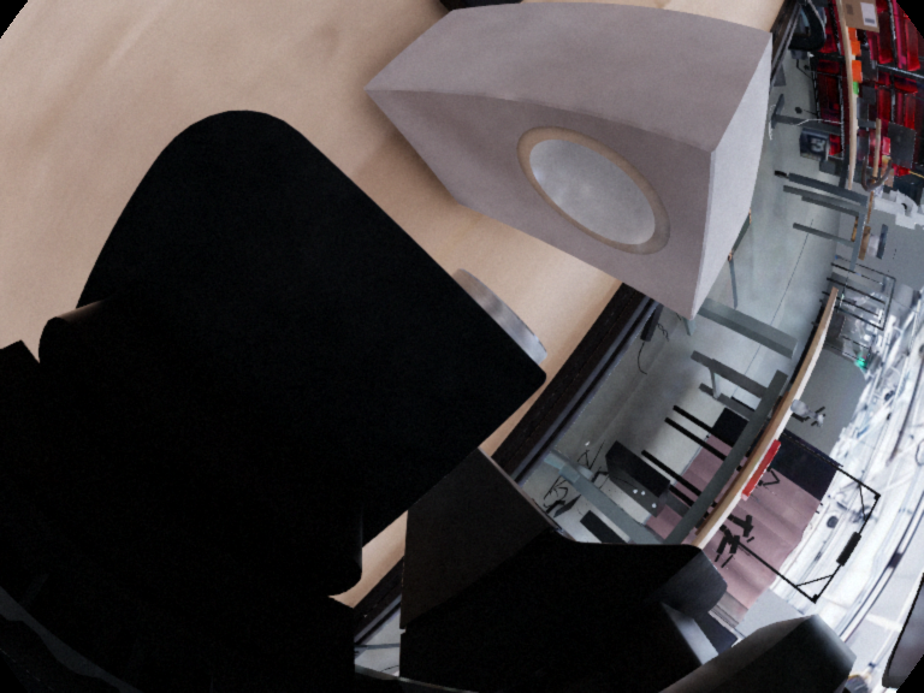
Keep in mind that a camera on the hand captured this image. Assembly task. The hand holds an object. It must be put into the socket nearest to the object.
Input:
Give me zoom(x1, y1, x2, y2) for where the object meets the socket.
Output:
zoom(300, 50, 660, 410)
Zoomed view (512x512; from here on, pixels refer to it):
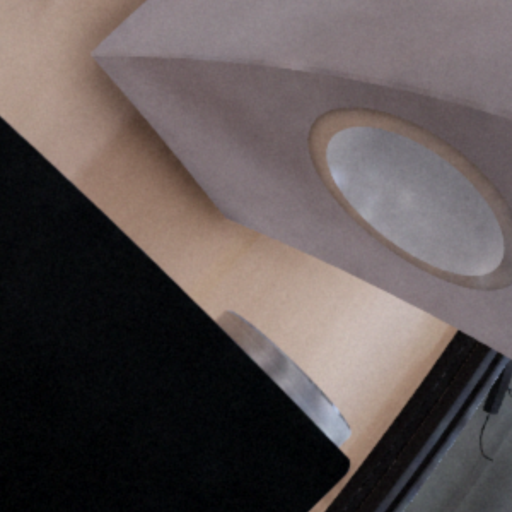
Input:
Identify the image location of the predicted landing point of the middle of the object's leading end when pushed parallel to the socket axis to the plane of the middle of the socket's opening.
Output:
(388, 238)
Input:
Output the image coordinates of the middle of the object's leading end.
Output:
(288, 371)
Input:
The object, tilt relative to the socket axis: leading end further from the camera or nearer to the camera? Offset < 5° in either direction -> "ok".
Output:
ok
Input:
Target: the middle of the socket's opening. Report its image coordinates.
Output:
(412, 206)
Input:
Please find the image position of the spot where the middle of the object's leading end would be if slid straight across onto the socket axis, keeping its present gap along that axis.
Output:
(296, 361)
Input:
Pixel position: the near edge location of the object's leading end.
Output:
(295, 362)
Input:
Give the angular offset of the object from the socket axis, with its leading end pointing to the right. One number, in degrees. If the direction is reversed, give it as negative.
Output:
7
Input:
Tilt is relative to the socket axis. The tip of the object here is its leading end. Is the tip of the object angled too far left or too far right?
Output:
Too far right
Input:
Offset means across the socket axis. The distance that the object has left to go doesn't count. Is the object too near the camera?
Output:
No
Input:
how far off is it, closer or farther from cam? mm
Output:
farther, 16 mm
